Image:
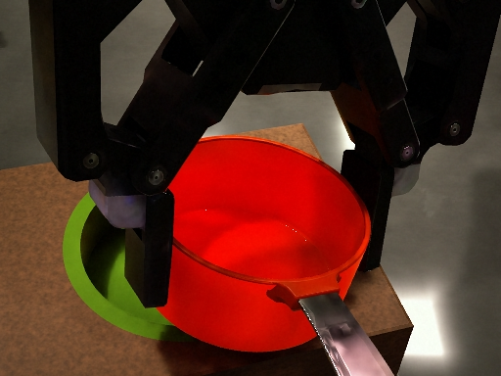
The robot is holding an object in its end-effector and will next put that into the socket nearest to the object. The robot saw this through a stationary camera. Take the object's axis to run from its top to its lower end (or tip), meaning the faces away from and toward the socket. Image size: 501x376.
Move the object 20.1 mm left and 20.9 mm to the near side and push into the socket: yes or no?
No. That move goes the wrong way. Swing the object's top 7 degrees left and 7 degrees to the near side, pivoting on its lower end. Shift the object 20.1 mm left and 20.9 mm to the far side. Then slide it straight in.
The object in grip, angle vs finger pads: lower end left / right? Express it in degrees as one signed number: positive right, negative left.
1
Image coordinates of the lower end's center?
[240, 275]
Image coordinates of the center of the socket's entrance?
[185, 239]
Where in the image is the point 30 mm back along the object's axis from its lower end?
[257, 209]
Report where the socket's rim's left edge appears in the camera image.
[79, 234]
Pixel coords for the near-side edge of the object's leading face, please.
[241, 354]
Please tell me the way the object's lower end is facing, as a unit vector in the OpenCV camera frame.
[-0.19, 0.78, 0.60]
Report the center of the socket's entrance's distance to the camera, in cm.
29.8 cm
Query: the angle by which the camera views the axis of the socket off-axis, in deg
42 degrees
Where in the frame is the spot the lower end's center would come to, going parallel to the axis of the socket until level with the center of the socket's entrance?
[239, 287]
